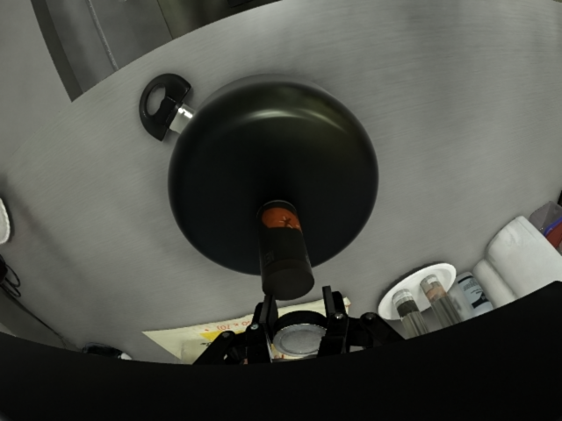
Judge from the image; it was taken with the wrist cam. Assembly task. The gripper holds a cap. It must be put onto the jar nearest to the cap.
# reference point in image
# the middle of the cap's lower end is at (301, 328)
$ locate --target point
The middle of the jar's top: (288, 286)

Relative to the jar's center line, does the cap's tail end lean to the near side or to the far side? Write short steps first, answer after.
If it were straight, the cap would be seen about 63° from end-on
It's seen about 53° from end-on
Its tail end leans 63 - 53 = 10° to the near side, so its leading end points to the far side
=> near side
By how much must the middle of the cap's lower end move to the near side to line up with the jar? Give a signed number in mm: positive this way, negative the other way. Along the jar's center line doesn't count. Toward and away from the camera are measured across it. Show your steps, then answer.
Leading end at (301, 328), jar at (288, 286)
Gap along the axis ≈ 32.1 mm
Pushed straight on, it lands at (294, 293)
Its miss has a component of 8.1 px to the far side
Scale that way ≈ 0.75 px/mm
Offset = 8.1 / 0.75 = 10.8 mm
=> 10.8
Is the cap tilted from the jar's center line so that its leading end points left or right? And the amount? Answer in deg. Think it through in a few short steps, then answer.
Leading end at (301, 328)
10 mm back along its center line: (302, 339)
If it were straight, that would be at (303, 340)
The difference has a component of 1.5 px left
At about 1.45 px/mm, that's 1.5 / 1.45 = 1.0 mm
Its tail end leans asin(1.0 / 10) = 6° that way, so its leading end points right
=> right, 6°
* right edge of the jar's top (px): (314, 281)
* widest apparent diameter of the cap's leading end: 56 px
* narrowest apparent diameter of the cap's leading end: 33 px
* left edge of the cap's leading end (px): (273, 330)
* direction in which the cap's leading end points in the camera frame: [0.01, -0.46, 0.89]
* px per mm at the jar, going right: 1.3
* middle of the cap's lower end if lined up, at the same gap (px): (295, 322)
